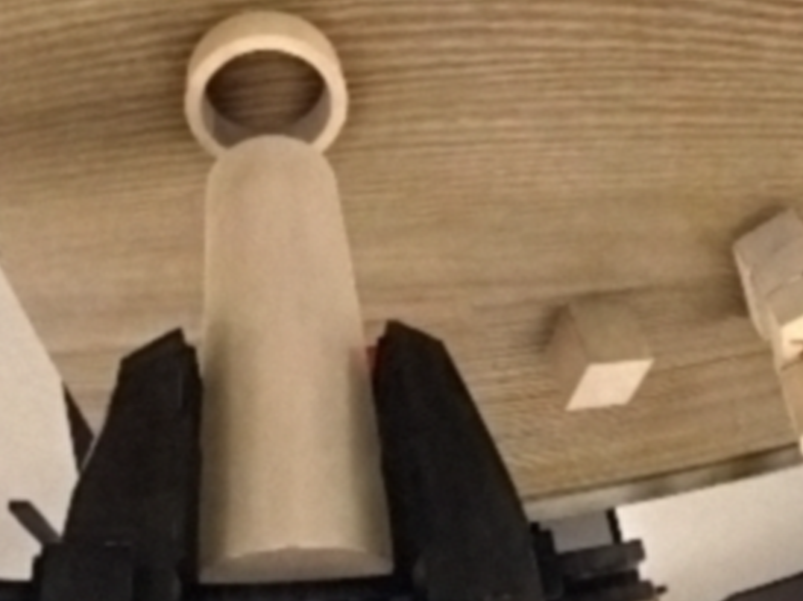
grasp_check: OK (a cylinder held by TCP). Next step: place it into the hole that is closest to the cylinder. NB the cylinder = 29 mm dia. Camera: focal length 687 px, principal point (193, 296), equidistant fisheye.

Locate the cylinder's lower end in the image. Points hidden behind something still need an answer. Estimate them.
(271, 188)

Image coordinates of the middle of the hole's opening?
(266, 107)

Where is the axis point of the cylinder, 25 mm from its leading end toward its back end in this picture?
(277, 265)

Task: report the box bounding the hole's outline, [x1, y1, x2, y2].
[201, 50, 330, 159]

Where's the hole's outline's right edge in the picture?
(332, 103)

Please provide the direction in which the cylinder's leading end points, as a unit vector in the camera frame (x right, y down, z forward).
[0.03, -0.73, 0.68]

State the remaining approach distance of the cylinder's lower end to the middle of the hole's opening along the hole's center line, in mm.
26 mm

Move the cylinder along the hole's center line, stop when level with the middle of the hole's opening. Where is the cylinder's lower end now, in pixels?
(266, 125)

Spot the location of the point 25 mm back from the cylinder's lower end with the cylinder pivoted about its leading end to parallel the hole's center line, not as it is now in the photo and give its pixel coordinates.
(276, 266)

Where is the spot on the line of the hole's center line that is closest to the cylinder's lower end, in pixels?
(271, 169)

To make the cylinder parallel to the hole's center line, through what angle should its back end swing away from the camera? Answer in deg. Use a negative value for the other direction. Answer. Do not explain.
1

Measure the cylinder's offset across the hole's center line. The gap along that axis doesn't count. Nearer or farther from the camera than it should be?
farther

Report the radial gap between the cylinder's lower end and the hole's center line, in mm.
5
